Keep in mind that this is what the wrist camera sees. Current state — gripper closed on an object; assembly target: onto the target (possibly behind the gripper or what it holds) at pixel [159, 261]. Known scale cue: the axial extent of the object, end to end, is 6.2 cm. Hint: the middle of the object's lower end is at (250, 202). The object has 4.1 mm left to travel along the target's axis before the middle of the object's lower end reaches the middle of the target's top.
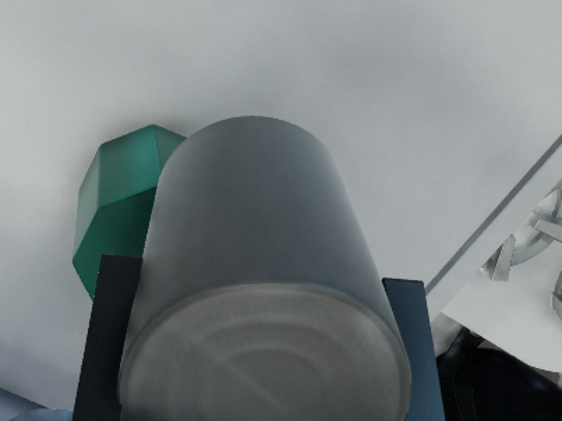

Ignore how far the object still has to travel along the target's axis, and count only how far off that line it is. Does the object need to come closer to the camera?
No.

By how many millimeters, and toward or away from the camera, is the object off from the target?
11.8 mm toward the camera.

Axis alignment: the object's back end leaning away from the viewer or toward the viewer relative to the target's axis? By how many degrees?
0°

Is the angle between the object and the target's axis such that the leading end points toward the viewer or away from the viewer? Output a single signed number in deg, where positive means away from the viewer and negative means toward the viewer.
0

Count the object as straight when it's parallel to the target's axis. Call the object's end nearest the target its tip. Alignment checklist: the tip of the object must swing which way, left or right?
left

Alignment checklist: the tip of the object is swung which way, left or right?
right

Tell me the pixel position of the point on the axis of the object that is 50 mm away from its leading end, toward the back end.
(260, 349)

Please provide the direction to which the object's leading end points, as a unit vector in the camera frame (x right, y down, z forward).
[0.00, -0.43, 0.90]

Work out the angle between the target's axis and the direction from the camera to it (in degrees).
31°

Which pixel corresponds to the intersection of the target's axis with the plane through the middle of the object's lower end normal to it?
(160, 270)

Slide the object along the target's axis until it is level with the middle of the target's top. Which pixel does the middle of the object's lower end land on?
(247, 194)

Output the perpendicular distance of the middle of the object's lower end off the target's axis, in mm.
26.6 mm
